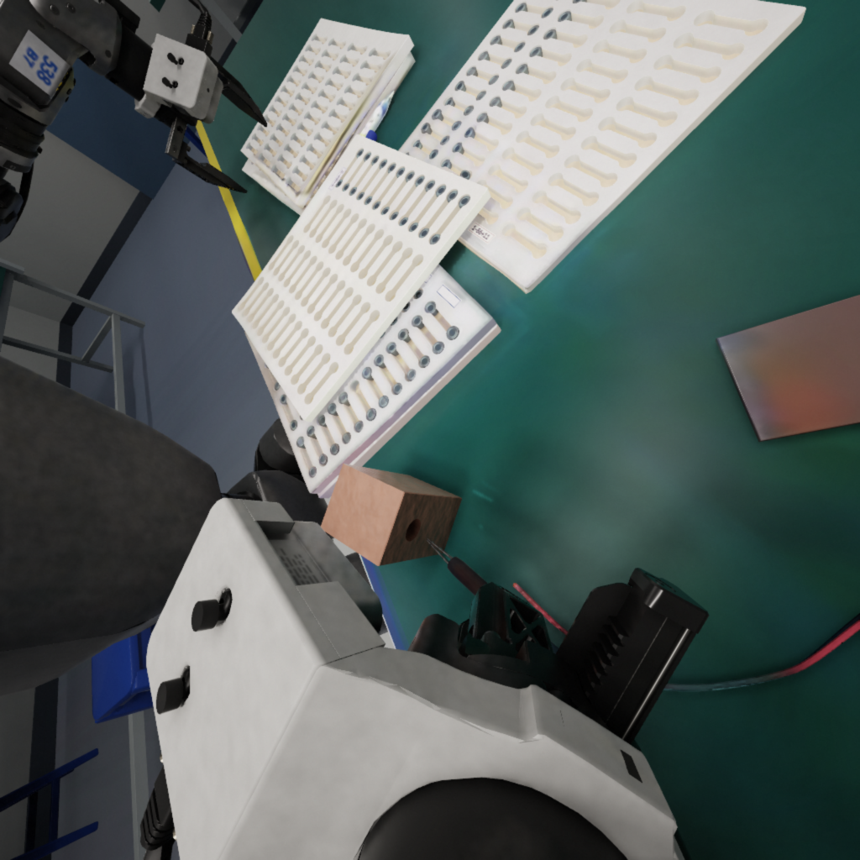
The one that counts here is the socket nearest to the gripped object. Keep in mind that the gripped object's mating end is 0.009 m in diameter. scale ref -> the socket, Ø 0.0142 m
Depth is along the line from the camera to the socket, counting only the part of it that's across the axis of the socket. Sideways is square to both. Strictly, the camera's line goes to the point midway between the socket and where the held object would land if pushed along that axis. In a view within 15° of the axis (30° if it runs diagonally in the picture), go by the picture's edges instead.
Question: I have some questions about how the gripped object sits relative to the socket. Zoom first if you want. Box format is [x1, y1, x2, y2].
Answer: [400, 480, 500, 580]
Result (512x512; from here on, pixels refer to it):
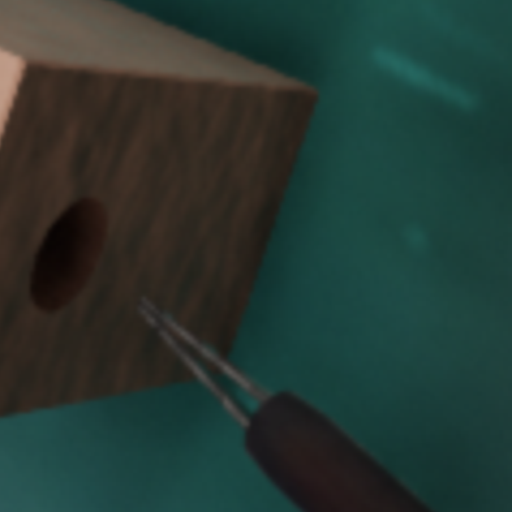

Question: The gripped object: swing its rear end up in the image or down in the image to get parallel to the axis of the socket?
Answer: up

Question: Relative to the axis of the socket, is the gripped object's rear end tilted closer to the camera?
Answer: yes
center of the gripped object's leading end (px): [141, 302]
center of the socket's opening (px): [69, 254]
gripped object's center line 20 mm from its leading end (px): [254, 406]
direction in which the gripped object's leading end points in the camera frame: [-0.61, -0.33, 0.72]
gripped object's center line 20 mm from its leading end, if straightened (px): [287, 381]
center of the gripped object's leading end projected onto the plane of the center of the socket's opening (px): [72, 265]
